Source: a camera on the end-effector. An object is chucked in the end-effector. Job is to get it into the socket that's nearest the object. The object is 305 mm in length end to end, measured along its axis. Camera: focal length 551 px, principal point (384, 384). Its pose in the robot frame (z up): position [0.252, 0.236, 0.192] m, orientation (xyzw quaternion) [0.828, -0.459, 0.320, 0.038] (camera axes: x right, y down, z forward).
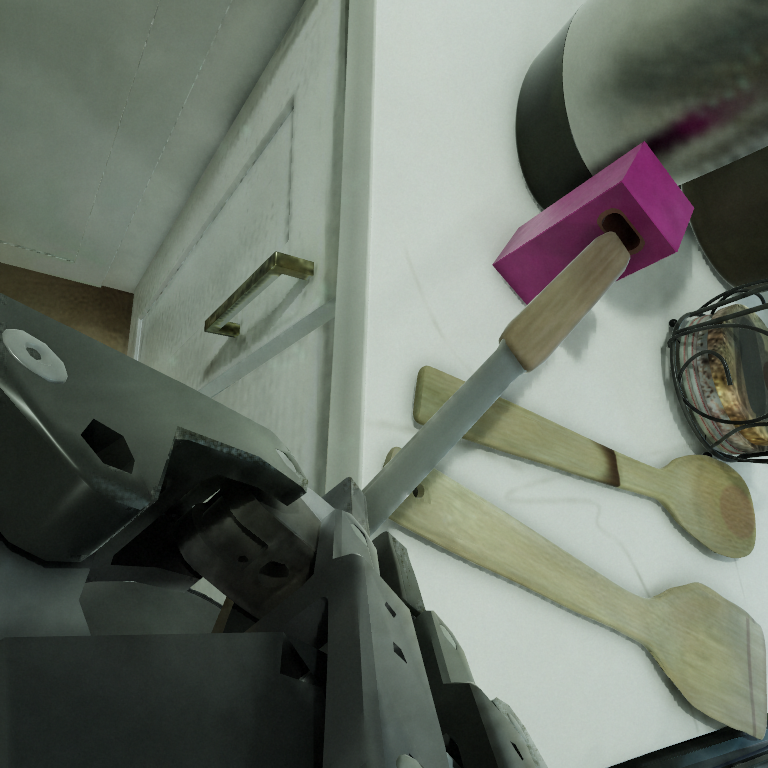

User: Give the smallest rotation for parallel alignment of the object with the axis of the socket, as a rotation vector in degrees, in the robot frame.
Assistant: [0, 3, 10]

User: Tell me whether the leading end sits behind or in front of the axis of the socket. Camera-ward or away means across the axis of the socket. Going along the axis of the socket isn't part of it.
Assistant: behind

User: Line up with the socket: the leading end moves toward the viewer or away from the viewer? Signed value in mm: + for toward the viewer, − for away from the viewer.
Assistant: 3.5

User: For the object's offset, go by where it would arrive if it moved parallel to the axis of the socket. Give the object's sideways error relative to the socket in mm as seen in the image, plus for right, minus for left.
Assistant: +1.6 mm

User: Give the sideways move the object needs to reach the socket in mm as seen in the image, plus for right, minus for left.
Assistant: -1.6 mm

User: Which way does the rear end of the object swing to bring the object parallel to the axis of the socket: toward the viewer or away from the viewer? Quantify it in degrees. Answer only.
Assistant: away, 3.6 degrees

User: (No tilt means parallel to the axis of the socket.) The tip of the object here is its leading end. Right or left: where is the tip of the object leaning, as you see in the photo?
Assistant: right

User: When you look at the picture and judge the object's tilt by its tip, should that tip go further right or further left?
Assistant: The tip should go further left.

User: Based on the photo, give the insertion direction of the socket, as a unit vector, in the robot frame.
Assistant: [0.98, -0.18, 0.00]

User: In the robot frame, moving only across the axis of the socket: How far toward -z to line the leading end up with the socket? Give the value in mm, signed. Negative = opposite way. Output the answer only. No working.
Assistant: -1.9

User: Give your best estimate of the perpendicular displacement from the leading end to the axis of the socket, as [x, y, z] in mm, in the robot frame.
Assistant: [0.6, 3.3, 1.9]

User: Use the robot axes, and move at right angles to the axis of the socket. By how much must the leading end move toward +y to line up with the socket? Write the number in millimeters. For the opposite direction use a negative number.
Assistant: 3.3
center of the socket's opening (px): (620, 232)
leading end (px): (617, 246)
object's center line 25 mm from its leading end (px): (594, 270)
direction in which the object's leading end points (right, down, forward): [0.63, -0.55, 0.55]
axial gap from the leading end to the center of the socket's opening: 5.7 mm
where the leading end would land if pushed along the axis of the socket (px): (620, 239)
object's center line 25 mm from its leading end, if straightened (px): (602, 276)
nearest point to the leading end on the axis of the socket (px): (617, 238)
